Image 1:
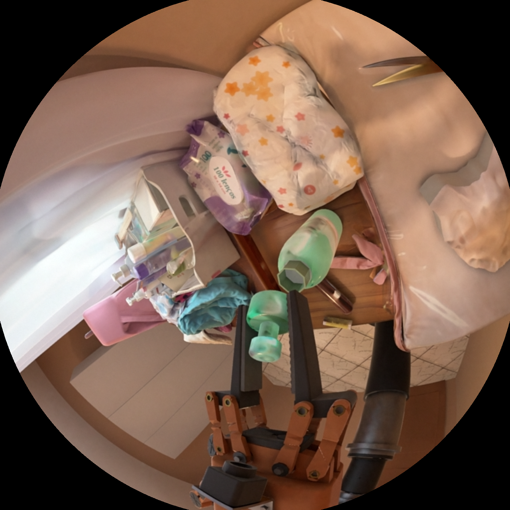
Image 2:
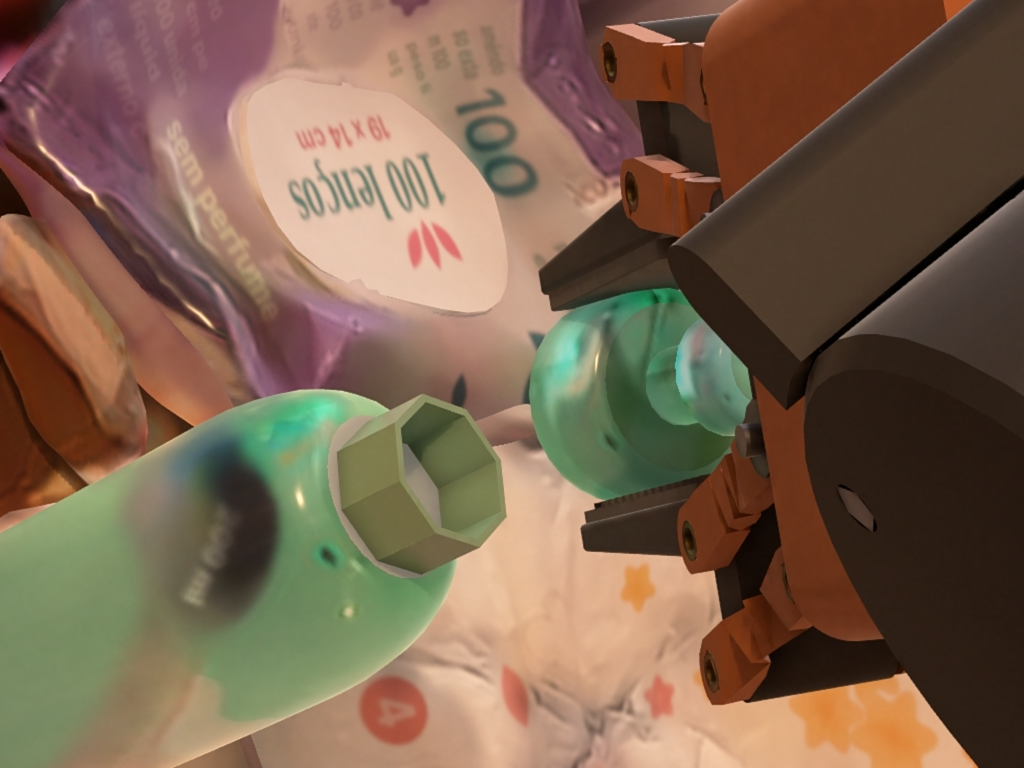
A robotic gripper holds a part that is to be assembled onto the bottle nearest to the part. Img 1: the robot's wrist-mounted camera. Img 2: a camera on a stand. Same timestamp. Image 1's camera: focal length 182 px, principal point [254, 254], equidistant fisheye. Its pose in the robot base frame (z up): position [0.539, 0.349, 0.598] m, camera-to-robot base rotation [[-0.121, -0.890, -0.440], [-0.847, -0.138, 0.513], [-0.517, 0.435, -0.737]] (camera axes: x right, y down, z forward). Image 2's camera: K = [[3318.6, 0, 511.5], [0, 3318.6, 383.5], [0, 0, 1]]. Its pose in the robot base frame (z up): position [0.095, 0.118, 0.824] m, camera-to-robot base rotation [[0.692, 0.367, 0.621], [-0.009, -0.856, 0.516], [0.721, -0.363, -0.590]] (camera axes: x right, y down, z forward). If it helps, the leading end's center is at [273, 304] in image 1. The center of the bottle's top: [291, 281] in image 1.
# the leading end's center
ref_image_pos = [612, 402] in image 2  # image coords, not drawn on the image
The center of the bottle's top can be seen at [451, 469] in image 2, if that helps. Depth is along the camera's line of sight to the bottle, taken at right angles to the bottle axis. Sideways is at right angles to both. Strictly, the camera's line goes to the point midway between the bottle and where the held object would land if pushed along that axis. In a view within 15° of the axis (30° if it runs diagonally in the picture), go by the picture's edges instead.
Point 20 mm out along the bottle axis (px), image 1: [281, 294]
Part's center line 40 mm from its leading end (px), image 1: [264, 355]
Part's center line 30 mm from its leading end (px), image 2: [720, 375]
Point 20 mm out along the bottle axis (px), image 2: [536, 428]
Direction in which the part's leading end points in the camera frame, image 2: [-0.54, 0.14, 0.83]
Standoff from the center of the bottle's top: 35.3 mm
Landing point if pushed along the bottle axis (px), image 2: [460, 476]
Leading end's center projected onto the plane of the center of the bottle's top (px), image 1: [291, 279]

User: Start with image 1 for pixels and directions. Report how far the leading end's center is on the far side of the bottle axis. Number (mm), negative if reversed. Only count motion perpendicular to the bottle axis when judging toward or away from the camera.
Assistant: -2.1

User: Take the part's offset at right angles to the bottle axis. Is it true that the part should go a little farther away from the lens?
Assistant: Yes

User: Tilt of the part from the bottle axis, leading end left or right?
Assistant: Left

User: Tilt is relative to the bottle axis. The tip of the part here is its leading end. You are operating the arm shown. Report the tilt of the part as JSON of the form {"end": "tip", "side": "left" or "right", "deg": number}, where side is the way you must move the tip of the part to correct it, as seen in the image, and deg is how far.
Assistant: {"end": "tip", "side": "right", "deg": 21}

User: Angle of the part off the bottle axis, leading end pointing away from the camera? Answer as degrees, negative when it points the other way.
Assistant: -1

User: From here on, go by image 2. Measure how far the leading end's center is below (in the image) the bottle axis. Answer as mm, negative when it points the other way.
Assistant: 1.6

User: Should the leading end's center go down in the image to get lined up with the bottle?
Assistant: No
